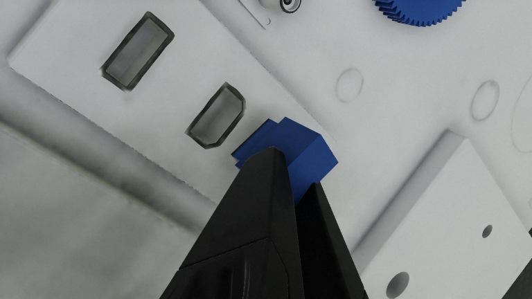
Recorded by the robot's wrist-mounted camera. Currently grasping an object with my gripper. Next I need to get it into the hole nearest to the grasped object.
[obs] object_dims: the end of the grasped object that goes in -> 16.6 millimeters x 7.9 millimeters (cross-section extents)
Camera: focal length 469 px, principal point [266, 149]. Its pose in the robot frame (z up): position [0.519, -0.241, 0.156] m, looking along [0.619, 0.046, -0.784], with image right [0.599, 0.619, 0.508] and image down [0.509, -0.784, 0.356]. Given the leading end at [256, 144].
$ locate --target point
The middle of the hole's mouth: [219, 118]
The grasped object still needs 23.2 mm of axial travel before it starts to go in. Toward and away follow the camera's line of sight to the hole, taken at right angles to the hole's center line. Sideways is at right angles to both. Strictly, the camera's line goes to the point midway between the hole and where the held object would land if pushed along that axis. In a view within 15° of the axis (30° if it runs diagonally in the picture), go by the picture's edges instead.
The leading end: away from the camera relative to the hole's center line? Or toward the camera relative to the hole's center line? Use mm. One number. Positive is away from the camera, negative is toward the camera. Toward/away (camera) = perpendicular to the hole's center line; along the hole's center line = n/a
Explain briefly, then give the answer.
Leading end at [256, 144], hole at [219, 118]
Gap along the axis ≈ 23.2 mm
Pushed straight in, it lands at [223, 121]
Its miss has a component of 5.8 px away from the camera
Scale that way ≈ 2.42 px/mm
Offset = 5.8 / 2.42 = 2.4 mm
Answer: 2.4

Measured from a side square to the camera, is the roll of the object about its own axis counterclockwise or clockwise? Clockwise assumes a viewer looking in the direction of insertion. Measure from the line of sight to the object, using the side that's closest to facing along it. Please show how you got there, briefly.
Across its leading end, its midline runs from [237, 162] to [274, 126]
Square to the camera, that would run from [241, 166] to [270, 122]
So it's rolled about 16° clockwise
Answer: Clockwise

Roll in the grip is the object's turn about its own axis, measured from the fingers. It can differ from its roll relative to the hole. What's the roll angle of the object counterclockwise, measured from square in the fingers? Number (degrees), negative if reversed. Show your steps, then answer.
Across its leading end, its midline runs from [237, 162] to [274, 126]
Square in the fingers, that would run from [241, 166] to [271, 122]
So it's rolled about 14° clockwise
Answer: -14

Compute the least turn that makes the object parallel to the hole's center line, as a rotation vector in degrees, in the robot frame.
[1, 1, 0]

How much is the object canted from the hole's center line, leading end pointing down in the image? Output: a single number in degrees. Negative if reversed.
1

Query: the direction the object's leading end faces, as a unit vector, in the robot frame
[0.02, -0.02, -1.00]

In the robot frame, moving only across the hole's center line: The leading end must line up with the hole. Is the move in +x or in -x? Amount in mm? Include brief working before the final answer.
Move down in the image ≈ 0.0 mm, along [0.07, -1.00, 0.00]
Move away from the camera ≈ -2.4 mm, along [1.00, 0.07, 0.00]
x: 0.0 × 0.07 + -2.4 × 1.0 = -2.4 mm
Answer: -x, 2.4 mm

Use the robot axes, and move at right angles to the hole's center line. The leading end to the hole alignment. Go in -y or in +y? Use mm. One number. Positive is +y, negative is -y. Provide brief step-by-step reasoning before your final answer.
Move down in the image ≈ 0.0 mm, along [0.07, -1.00, 0.00]
Move away from the camera ≈ -2.4 mm, along [1.00, 0.07, 0.00]
y: 0.0 × -1.0 + -2.4 × 0.07 = -0.2 mm
Answer: -0.2

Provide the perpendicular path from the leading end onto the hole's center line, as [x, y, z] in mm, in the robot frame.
[-2.4, -0.2, 0.0]

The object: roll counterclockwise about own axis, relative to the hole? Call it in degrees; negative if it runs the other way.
-10

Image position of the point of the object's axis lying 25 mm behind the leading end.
[301, 173]

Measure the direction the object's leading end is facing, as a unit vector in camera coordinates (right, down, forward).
[-0.51, -0.33, 0.79]
